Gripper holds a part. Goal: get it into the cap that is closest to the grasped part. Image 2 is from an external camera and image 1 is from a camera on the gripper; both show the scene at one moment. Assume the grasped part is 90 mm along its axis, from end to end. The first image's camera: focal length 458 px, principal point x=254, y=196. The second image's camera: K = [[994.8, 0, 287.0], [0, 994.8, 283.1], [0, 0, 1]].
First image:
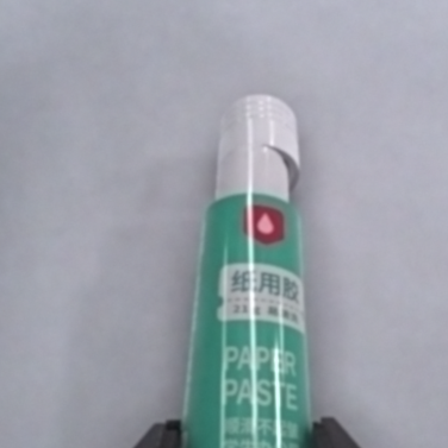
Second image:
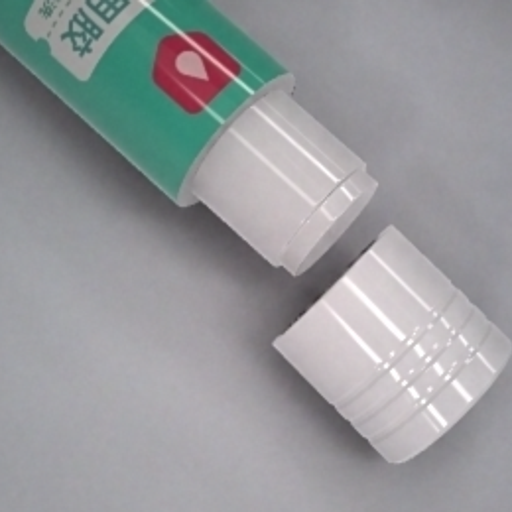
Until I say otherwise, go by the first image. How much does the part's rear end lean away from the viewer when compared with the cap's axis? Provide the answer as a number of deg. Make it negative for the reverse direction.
6.3
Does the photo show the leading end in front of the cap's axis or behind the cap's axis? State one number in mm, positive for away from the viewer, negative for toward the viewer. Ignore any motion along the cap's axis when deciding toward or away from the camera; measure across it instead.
-9.0
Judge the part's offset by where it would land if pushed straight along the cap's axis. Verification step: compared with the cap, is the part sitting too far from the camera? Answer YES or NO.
NO
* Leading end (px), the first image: x=252, y=165
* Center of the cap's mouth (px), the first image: x=258, y=176
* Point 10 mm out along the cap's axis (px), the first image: x=258, y=200
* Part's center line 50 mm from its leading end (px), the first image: x=248, y=339
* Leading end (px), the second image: x=337, y=230
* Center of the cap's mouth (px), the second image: x=331, y=284
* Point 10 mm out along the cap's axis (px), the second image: x=283, y=236
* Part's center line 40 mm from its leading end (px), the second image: x=133, y=49
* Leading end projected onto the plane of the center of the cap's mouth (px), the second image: x=361, y=255
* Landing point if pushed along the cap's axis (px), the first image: x=253, y=153
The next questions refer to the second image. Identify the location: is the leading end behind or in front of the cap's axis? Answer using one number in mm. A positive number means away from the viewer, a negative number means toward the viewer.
-6.9
